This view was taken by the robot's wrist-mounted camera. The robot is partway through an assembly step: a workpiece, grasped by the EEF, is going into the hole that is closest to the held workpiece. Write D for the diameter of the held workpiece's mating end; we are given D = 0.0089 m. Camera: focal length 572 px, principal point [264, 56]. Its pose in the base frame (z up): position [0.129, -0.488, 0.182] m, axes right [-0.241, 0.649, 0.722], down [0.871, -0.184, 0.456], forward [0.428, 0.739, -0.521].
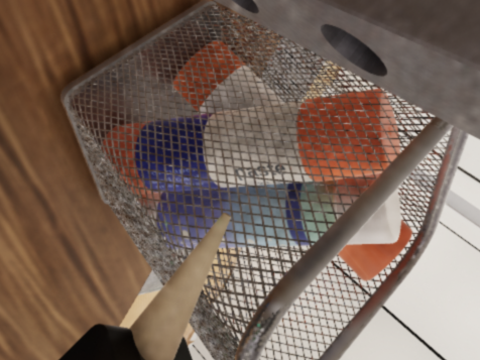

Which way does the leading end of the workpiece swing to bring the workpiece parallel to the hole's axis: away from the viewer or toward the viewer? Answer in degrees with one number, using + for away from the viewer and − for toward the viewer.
+5

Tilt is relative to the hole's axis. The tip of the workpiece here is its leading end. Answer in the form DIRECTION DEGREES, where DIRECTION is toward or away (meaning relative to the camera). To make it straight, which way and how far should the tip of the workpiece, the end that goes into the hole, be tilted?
away 5

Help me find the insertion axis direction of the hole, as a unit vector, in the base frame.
[-0.74, 0.67, 0.00]

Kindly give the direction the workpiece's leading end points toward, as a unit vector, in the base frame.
[-0.82, 0.57, -0.08]

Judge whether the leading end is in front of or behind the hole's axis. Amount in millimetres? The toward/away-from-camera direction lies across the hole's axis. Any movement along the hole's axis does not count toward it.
In front, 1.6 mm

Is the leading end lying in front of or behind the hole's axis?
In front

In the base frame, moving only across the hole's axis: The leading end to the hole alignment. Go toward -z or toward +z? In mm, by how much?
-z, 0.6 mm

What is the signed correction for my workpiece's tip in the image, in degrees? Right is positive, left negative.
7°

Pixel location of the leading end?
[227, 214]

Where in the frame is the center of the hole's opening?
[353, 50]

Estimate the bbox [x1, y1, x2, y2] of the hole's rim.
[320, 24, 387, 76]

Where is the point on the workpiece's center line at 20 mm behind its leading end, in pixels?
[158, 332]

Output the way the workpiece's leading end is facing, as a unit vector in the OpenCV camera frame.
[0.51, -0.85, 0.11]

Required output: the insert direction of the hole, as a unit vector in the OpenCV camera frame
[0.61, -0.77, 0.18]

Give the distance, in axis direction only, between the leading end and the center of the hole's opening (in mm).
33.4 mm

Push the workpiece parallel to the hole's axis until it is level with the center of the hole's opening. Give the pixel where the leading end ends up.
[354, 48]
